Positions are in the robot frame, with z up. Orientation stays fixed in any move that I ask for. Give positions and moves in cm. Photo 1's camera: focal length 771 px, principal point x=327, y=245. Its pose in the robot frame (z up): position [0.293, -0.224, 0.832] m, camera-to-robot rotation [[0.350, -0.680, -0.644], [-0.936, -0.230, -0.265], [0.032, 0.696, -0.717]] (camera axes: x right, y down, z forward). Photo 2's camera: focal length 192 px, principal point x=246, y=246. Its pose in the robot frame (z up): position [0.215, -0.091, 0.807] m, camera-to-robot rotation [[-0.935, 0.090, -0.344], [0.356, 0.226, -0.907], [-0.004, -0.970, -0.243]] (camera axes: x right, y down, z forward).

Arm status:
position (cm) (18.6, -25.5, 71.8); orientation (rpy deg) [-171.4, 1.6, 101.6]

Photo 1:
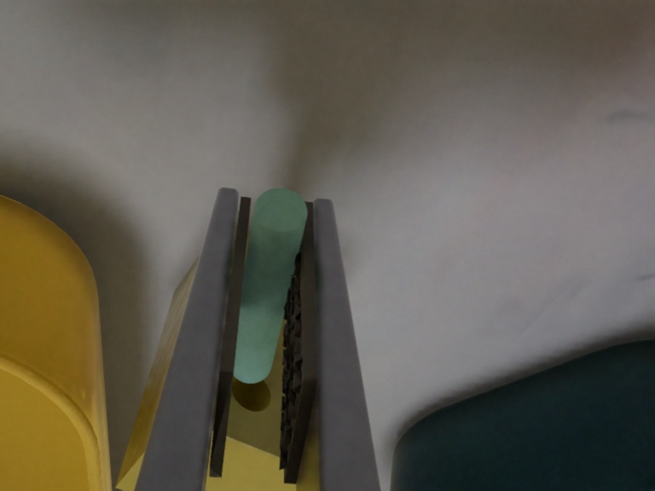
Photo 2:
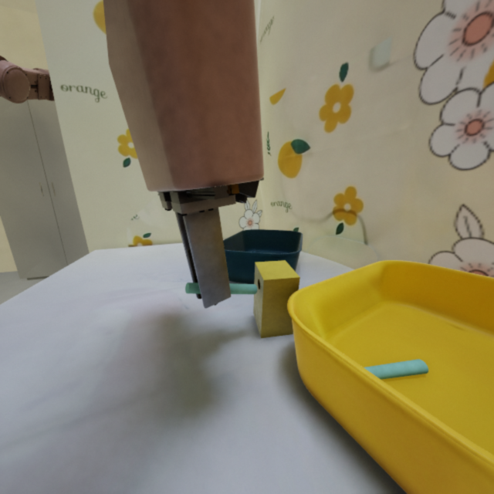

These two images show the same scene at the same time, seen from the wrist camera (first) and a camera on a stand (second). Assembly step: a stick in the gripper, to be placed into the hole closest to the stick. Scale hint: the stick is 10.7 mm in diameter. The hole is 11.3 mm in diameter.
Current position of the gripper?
(18.6, -25.5, 71.8)
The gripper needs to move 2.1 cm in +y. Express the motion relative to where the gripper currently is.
(0.0, 2.1, 0.0)
